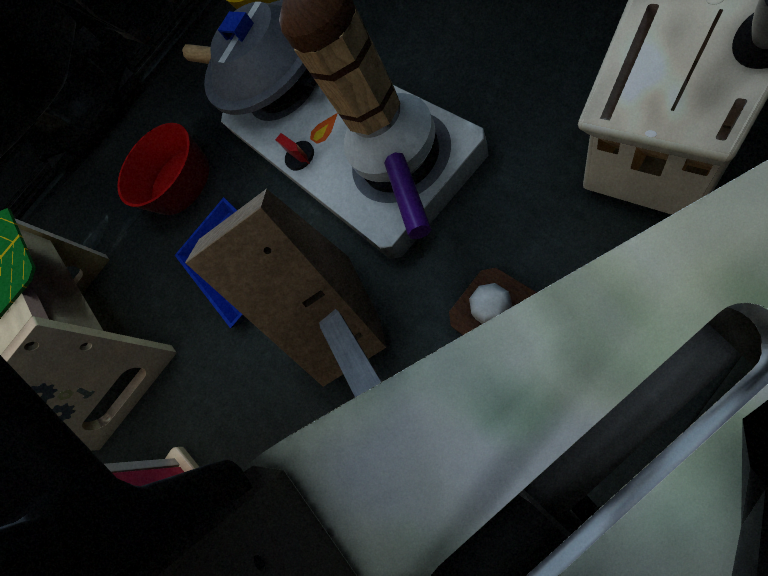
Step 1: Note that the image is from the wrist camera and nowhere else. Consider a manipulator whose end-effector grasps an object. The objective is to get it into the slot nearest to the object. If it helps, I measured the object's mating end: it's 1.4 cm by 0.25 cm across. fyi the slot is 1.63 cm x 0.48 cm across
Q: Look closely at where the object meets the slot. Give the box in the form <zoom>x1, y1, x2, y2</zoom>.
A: <zoom>250, 230, 420, 400</zoom>
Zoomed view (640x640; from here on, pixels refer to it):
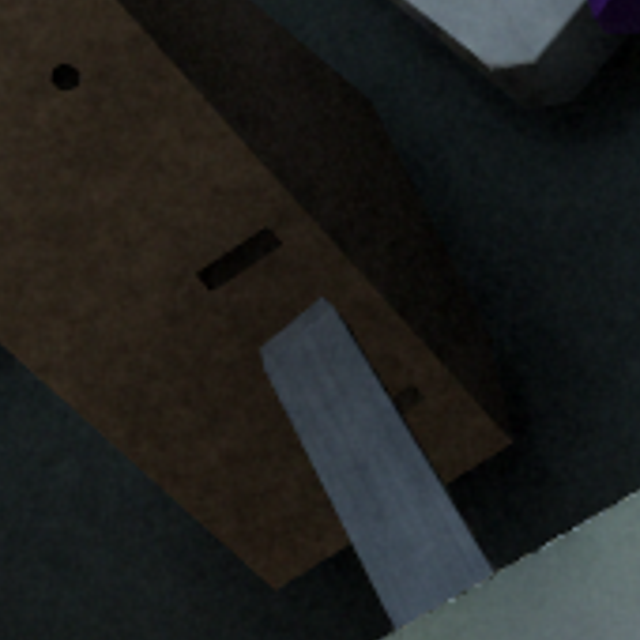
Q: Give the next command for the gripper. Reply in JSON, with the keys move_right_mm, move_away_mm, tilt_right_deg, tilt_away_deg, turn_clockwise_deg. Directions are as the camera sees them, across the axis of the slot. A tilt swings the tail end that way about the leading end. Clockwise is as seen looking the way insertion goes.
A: {"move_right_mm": -8.4, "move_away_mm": 12.8, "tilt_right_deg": -14, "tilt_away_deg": 1, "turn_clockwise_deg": 0}
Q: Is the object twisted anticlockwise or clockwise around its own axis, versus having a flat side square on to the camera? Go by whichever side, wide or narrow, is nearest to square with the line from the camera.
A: Anticlockwise
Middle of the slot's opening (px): (239, 259)
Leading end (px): (292, 323)
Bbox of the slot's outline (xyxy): [194, 226, 283, 292]
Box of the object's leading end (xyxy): [258, 294, 327, 352]
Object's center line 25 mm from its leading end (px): (344, 416)
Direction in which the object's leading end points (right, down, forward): [-0.40, -0.46, 0.79]
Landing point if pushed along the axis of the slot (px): (284, 195)
